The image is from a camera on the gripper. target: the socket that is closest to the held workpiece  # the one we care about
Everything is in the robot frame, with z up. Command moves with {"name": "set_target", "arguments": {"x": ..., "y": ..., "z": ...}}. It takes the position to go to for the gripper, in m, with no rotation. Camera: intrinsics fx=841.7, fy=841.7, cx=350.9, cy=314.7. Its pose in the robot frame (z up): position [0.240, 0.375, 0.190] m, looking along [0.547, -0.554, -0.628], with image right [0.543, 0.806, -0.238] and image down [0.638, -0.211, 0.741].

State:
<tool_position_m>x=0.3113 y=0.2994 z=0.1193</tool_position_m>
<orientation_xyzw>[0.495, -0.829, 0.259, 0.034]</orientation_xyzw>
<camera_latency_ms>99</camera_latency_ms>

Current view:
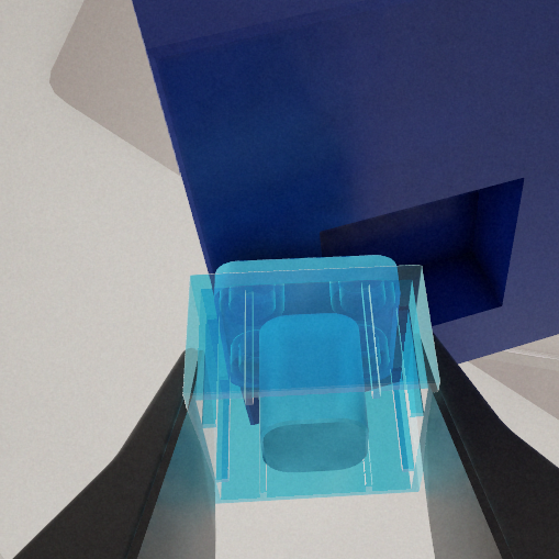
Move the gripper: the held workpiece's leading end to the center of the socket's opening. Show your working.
Now at x=0.3113 y=0.2994 z=0.1193
Move by x=0.0120 y=0.0100 z=-0.0163
x: 0.3113 + 0.0120 = 0.3233
y: 0.2994 + 0.0100 = 0.3094
z: 0.1193 - 0.0163 = 0.1030
=> {"name": "set_target", "arguments": {"x": 0.3233, "y": 0.3094, "z": 0.1030}}
